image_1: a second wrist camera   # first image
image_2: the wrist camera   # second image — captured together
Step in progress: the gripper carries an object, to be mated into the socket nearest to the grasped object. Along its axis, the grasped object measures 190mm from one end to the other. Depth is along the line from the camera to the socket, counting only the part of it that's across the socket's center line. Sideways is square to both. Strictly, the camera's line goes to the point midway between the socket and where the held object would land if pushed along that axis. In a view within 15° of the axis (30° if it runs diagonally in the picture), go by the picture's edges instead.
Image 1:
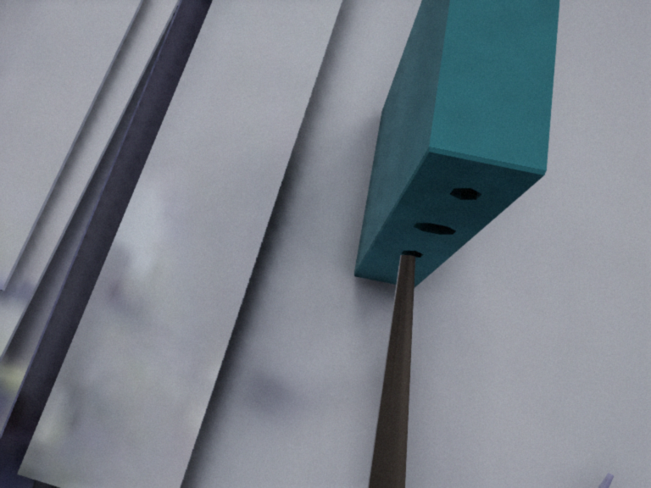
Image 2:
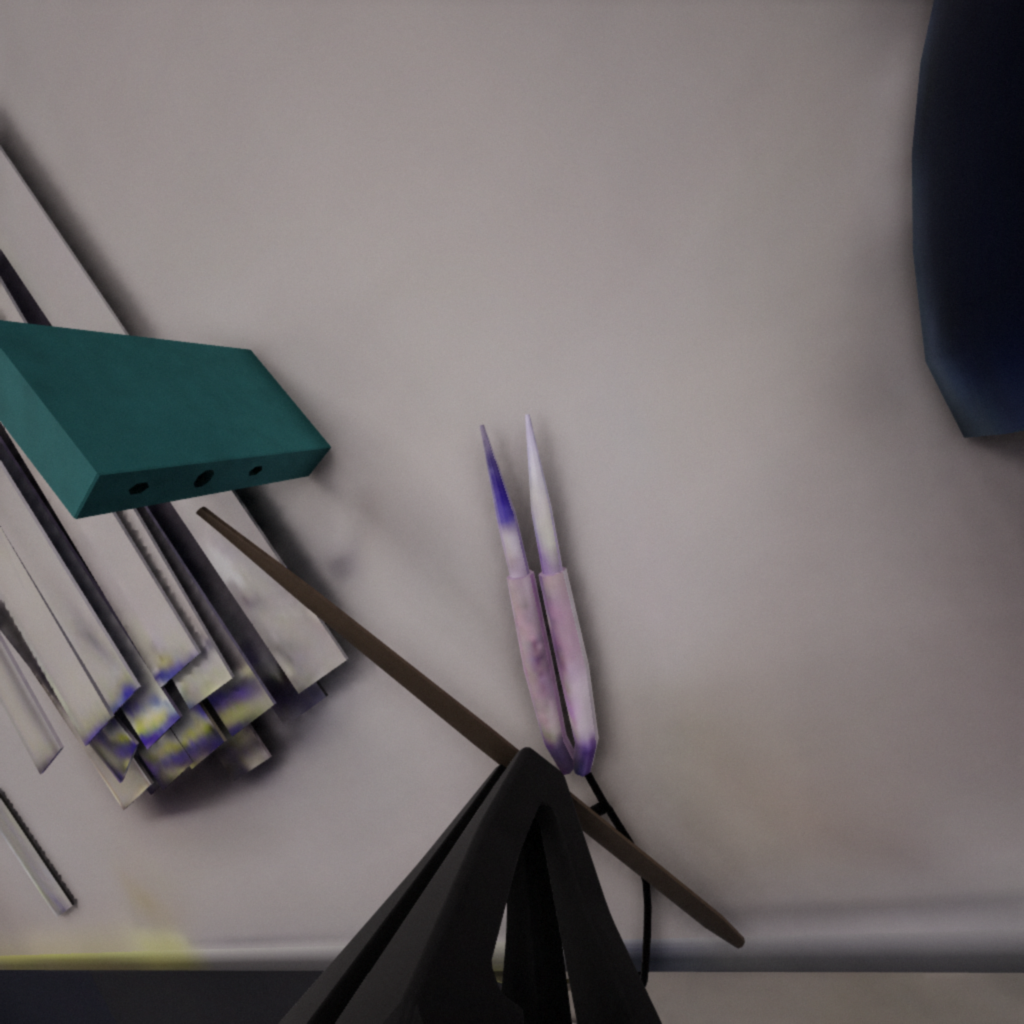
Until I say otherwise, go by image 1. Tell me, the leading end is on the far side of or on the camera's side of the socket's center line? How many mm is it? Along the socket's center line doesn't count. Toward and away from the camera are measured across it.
3.9 mm to the camera's side
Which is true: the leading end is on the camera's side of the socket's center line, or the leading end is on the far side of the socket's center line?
camera's side
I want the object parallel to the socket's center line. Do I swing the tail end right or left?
left
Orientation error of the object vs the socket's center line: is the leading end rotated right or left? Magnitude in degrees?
3 degrees left
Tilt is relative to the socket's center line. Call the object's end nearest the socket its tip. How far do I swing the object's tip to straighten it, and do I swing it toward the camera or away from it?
12°, away from the camera
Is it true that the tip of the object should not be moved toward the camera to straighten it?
Yes
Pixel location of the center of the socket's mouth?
[434, 228]
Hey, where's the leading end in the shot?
[407, 255]
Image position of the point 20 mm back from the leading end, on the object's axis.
[396, 382]
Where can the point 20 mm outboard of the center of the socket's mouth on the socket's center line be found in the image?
[418, 347]
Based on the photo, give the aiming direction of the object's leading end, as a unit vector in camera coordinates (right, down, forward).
[0.10, -0.99, 0.08]
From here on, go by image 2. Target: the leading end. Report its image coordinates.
[200, 510]
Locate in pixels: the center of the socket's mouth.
[204, 478]
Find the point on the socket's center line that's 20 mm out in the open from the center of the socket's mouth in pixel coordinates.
[250, 536]
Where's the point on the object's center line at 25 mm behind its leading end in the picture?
[277, 571]
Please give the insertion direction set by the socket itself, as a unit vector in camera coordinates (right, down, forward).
[-0.65, -0.76, 0.08]
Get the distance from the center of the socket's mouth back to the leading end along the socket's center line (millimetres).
6.5
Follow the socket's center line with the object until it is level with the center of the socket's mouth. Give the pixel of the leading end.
[185, 491]
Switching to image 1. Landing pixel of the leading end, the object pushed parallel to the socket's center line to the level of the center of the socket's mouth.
[413, 217]
